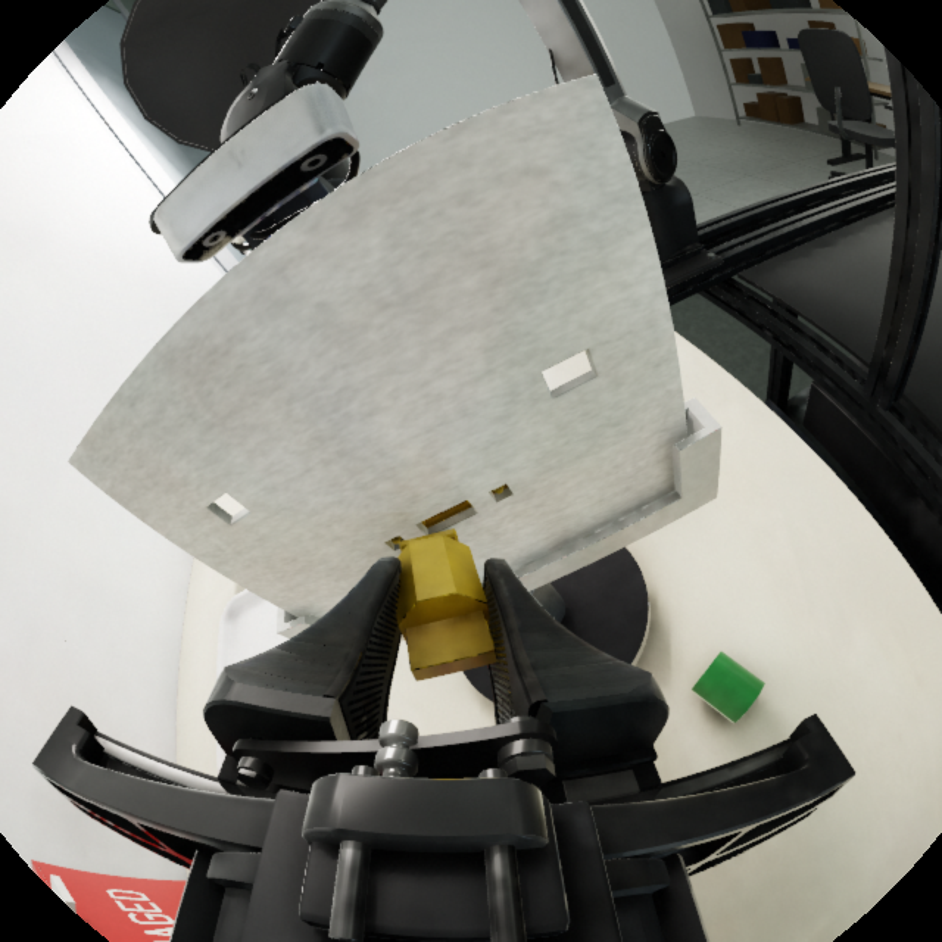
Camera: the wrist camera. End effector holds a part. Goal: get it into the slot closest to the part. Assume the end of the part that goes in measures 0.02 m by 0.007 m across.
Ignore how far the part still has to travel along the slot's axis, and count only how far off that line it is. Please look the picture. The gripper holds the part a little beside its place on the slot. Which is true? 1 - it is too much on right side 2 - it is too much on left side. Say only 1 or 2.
2
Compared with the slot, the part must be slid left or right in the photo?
Right
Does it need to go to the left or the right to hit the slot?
right
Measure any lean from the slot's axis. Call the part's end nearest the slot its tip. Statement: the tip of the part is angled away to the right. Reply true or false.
false
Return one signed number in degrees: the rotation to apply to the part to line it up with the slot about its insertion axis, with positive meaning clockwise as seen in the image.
-21
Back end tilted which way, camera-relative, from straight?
Toward the camera.
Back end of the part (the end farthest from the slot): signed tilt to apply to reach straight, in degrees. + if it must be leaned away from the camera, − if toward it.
14°
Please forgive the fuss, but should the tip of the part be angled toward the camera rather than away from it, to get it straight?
Yes
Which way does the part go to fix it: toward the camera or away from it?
Away from the camera, 5.6 mm.
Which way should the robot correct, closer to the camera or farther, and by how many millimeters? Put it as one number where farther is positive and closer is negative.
+5.6 mm
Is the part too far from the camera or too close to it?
Too close to the camera, by 5.6 mm.
